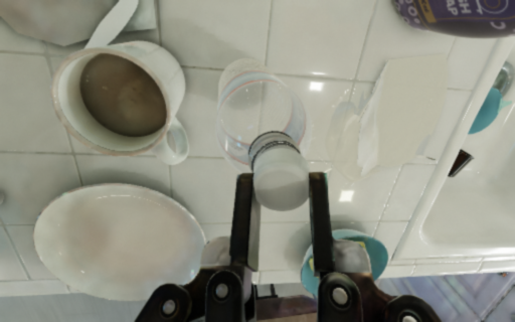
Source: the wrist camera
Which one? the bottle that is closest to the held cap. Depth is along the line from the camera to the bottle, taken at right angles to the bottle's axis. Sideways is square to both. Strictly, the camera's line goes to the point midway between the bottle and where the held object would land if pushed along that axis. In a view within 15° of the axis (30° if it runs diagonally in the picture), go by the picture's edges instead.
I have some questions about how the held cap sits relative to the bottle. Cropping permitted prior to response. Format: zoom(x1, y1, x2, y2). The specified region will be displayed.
zoom(220, 100, 330, 210)
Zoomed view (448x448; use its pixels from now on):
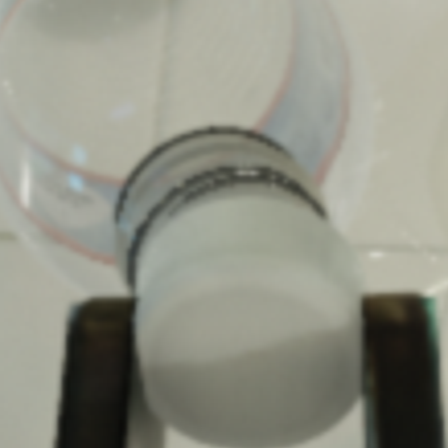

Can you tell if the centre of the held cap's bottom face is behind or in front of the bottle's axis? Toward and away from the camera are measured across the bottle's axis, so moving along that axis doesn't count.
In front

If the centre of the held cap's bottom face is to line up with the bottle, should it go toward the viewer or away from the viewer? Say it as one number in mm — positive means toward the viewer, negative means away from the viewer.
-1.4

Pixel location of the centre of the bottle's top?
[239, 284]

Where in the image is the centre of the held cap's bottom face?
[250, 295]

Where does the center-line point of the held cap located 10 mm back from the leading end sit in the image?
[247, 349]

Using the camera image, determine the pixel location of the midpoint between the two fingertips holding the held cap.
[251, 332]

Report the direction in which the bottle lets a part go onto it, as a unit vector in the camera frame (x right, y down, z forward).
[-0.12, -0.47, 0.87]

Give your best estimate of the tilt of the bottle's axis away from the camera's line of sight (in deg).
33°

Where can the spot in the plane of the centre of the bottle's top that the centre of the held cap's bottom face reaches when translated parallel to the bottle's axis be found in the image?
[241, 272]

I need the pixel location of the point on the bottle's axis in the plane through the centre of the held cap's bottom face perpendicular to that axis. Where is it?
[248, 306]
